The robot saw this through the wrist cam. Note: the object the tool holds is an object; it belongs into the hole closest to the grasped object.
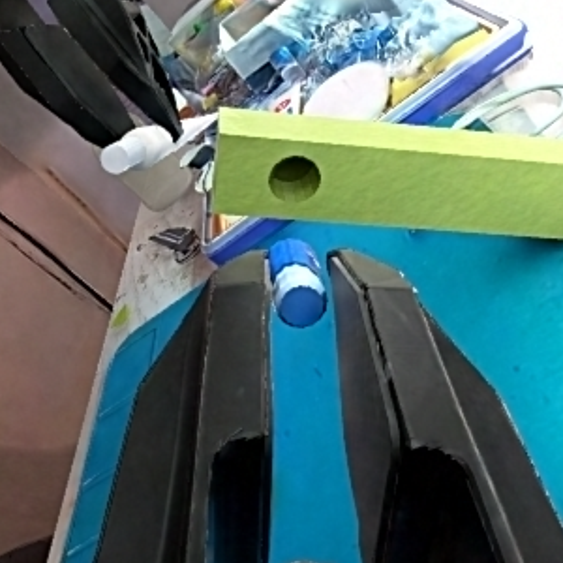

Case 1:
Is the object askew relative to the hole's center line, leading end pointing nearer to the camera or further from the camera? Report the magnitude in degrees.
13 degrees further
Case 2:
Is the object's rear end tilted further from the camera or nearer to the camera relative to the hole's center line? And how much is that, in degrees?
13 degrees nearer
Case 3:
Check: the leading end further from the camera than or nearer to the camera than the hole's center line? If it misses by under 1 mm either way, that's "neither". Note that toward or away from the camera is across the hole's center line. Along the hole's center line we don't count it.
Further
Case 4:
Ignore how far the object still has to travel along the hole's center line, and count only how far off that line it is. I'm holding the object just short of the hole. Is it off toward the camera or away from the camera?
It's off away from the camera.
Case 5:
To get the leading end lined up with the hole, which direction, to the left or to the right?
Right
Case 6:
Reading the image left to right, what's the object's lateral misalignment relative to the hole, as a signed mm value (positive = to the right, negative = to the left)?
-5.0 mm
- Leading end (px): [289, 263]
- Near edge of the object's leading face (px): [283, 238]
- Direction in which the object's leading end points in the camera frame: [-0.07, -0.23, 0.97]
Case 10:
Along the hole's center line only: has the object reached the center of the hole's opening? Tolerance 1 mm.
No
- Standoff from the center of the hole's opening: 27.7 mm
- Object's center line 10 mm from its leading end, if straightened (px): [295, 294]
